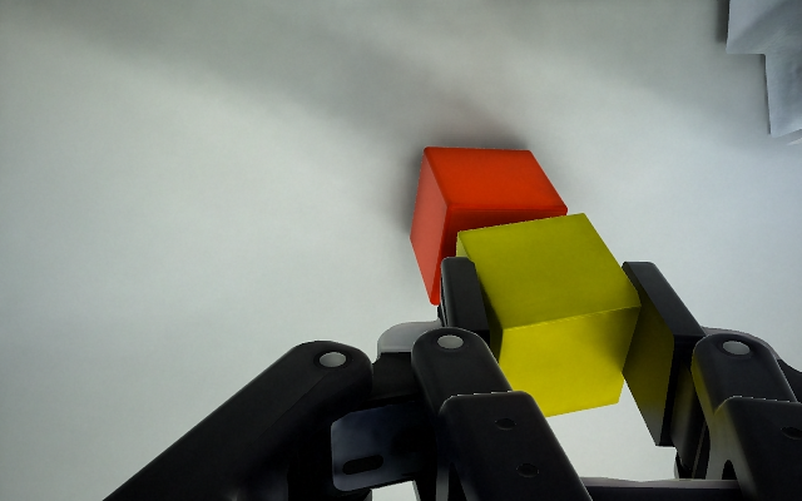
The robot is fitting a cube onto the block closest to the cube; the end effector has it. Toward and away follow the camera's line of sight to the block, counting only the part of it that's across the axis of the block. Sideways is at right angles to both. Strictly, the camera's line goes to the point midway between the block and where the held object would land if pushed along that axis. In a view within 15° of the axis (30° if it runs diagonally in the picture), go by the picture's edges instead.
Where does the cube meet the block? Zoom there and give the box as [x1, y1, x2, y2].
[350, 80, 690, 420]
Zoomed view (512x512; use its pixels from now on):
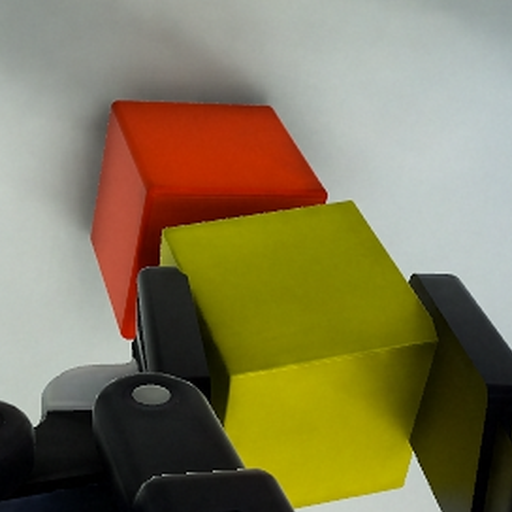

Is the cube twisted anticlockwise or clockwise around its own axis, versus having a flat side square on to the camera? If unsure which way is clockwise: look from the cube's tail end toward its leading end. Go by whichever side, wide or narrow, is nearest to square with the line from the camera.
Clockwise

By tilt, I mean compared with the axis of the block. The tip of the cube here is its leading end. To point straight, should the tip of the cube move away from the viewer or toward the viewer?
away

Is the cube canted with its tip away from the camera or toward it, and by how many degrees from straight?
Tip toward the camera, 6°

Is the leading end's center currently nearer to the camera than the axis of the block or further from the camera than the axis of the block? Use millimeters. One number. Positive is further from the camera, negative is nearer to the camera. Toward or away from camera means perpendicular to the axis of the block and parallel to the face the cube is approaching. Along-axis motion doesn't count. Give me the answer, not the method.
-3

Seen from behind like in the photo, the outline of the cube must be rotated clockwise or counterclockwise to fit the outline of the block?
clockwise

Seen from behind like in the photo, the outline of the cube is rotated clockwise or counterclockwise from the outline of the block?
counterclockwise
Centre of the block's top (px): (224, 270)
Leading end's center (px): (248, 290)
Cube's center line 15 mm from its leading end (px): (283, 359)
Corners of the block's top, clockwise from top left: (149, 190), (332, 192), (290, 341), (121, 344)
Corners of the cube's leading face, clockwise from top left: (161, 227), (353, 198), (324, 345), (151, 375)
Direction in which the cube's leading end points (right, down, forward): [-0.23, -0.63, 0.74]
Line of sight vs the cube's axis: 47°

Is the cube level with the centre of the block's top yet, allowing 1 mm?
No
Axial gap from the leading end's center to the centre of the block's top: 11 mm
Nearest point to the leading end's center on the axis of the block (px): (243, 310)
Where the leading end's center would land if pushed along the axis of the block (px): (228, 250)
